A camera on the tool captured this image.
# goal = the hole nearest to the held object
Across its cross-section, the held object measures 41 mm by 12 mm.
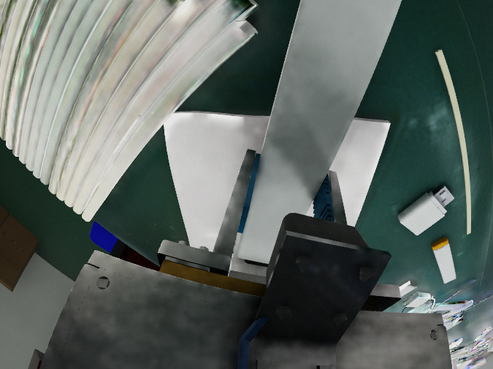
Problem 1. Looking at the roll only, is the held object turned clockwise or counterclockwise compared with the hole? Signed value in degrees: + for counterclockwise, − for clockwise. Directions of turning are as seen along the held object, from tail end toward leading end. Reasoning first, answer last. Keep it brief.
Across its leading end, its midline runs from [236, 251] to [279, 260]
Matched to the hole, that would run from [236, 252] to [279, 260]
So it's rolled about 1° clockwise
Answer: -1
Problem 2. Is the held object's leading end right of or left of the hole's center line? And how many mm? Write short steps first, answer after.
Leading end at [258, 256], hole at [266, 261]
Gap along the axis ≈ 3.4 mm
Pushed straight in, it lands at [257, 258]
Its miss has a component of 9.2 px left
Scale that way ≈ 1.06 px/mm
Offset = 9.2 / 1.06 = 8.7 mm
Answer: 8.7 mm left
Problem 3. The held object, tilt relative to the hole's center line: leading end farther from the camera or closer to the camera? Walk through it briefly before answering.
Leading end at [258, 256]
50 mm back along its center line: [270, 225]
If it were straight, that would be at [271, 222]
The difference has a component of 2.9 px closer to the camera
At about 0.95 px/mm, that's 2.9 / 0.95 = 3.1 mm
Its tail end leans asin(3.1 / 50) = 4° that way, so its leading end points farther from the camera
Answer: farther
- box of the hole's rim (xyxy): [243, 251, 287, 270]
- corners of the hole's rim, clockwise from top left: [245, 251], [287, 259], [287, 270], [243, 262]
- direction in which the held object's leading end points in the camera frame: [-0.19, 0.66, 0.72]
